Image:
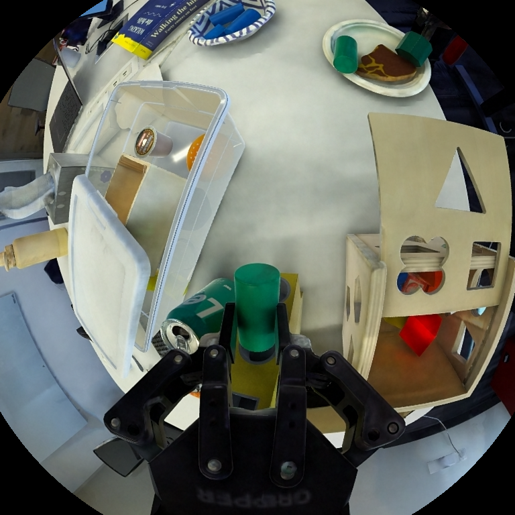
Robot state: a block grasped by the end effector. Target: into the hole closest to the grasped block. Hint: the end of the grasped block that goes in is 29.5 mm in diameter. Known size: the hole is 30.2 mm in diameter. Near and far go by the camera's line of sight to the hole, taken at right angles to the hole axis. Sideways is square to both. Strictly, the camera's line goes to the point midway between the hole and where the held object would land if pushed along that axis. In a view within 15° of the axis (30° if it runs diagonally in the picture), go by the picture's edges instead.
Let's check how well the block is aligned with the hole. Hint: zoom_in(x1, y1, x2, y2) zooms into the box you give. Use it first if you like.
zoom_in(180, 230, 330, 380)
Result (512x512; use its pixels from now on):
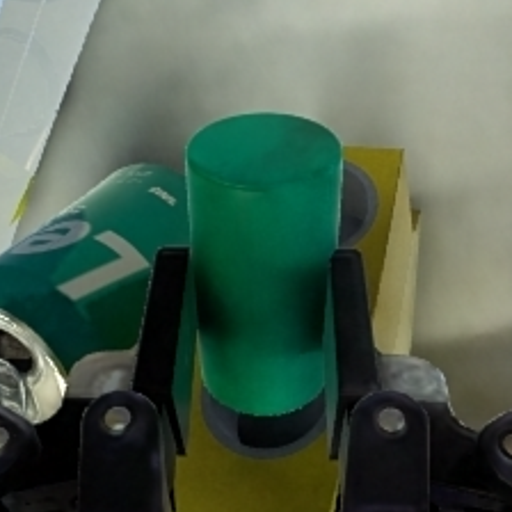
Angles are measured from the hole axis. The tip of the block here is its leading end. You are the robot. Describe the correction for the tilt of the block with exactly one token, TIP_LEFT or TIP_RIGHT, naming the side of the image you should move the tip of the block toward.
TIP_RIGHT
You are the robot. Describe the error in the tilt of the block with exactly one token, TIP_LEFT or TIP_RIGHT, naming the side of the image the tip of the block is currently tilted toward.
TIP_LEFT
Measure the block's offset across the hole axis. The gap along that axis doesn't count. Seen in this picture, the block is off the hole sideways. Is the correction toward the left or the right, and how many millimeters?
Toward the left, 2.1 mm
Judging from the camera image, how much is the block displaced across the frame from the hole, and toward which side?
2.1 mm toward the right
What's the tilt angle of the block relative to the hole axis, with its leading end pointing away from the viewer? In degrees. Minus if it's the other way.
-14
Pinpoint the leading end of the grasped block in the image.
[265, 370]
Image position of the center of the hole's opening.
[268, 391]
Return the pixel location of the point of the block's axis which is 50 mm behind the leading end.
[263, 188]
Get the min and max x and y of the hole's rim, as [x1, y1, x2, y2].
[210, 337, 329, 448]
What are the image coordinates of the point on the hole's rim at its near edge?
[299, 439]
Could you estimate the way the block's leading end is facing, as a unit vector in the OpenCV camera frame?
[0.01, 0.91, 0.41]
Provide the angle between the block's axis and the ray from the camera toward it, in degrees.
44°
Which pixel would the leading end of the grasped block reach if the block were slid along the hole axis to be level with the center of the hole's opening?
[277, 389]
